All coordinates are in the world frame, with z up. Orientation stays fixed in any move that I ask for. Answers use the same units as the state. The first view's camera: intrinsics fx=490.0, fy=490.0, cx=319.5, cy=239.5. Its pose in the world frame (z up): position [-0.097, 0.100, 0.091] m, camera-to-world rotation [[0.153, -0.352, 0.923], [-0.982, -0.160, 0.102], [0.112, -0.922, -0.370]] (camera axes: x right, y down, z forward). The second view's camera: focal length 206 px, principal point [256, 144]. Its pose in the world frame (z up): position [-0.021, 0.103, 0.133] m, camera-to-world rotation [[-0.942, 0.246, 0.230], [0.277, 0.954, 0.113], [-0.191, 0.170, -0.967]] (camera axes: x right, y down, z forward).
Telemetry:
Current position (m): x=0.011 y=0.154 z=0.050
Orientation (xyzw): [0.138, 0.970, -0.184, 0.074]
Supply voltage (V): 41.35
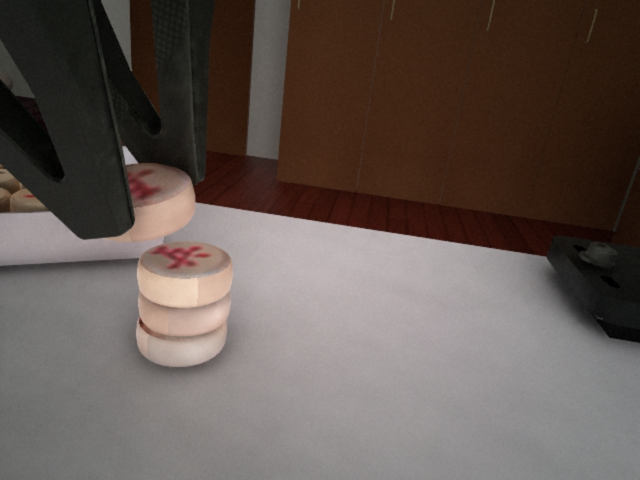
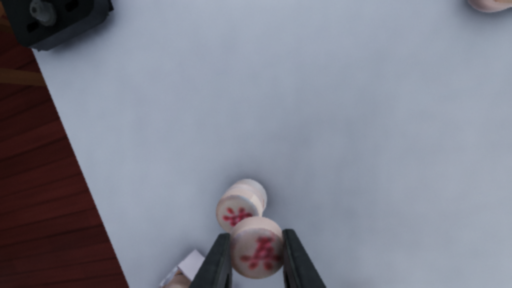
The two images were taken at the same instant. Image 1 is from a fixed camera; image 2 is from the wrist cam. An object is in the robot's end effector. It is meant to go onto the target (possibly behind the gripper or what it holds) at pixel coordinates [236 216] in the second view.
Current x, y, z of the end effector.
x=0.011 y=0.154 z=0.050
